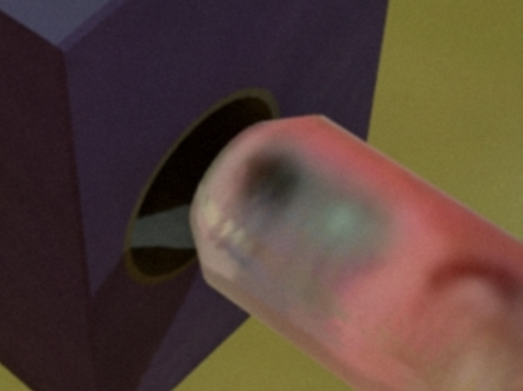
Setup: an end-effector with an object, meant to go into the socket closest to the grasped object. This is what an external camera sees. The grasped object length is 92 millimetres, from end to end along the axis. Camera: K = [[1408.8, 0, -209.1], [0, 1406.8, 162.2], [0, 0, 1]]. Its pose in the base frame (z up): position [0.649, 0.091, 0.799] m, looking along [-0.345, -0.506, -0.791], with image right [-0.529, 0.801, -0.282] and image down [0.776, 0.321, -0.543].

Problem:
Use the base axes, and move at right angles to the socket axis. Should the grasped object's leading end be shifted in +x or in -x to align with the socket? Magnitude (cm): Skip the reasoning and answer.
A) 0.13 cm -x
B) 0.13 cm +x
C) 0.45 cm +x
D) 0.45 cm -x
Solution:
B

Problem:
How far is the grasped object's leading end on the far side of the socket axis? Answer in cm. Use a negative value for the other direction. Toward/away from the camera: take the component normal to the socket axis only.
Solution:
-0.26

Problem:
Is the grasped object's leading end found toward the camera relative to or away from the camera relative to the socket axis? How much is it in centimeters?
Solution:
Toward, 0.26 cm

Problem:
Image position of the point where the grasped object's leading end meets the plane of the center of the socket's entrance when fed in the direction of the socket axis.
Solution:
(210, 163)

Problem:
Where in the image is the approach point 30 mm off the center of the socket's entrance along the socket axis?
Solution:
(437, 345)

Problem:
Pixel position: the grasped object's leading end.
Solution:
(233, 178)

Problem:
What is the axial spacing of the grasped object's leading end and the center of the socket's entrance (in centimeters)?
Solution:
0.32 cm

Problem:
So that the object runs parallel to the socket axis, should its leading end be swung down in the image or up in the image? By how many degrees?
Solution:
Down, 1°

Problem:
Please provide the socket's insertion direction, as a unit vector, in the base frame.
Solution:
[-0.28, -0.96, 0.00]

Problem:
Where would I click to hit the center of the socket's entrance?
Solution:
(204, 187)

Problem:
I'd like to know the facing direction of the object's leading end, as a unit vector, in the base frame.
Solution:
[-0.30, -0.95, 0.00]

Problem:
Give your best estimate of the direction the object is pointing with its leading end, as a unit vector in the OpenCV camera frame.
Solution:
[-0.60, -0.54, 0.58]

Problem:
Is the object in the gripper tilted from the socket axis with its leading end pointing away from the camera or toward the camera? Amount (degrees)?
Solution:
0°

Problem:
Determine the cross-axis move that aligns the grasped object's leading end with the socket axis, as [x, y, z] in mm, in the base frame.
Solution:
[1.3, -0.4, -3.5]

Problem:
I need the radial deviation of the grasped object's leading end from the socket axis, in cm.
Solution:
0.38 cm
